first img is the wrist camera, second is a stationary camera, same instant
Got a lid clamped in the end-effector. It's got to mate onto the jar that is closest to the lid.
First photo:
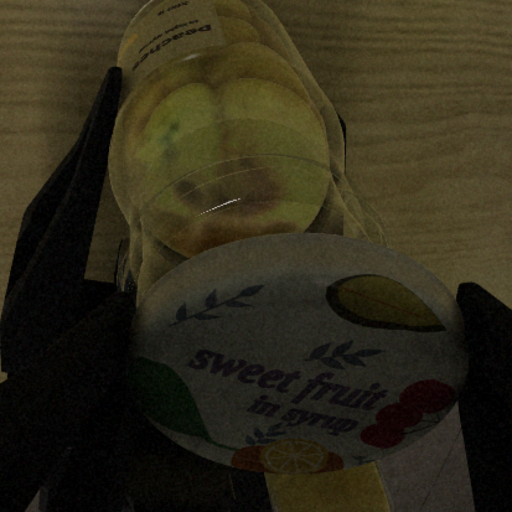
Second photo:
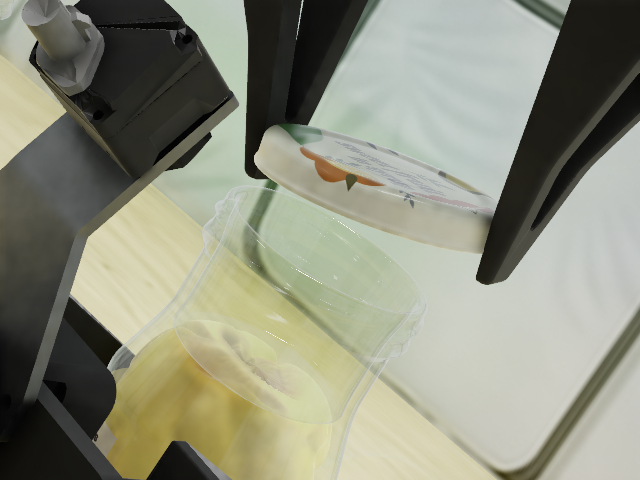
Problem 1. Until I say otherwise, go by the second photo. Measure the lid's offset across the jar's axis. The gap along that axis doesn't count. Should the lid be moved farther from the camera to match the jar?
Yes
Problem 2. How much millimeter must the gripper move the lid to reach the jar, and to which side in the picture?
3.5 mm to the left
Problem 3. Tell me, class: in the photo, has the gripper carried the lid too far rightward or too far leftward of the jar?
It has carried it too far rightward.
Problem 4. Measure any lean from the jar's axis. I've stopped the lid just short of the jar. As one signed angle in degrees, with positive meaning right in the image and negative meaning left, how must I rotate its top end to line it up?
11°
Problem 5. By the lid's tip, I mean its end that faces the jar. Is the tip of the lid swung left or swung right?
It's swung right.
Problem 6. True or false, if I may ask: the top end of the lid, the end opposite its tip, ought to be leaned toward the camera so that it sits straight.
True
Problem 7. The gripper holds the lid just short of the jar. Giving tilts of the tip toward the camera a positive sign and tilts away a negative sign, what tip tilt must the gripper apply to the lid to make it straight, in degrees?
-4°
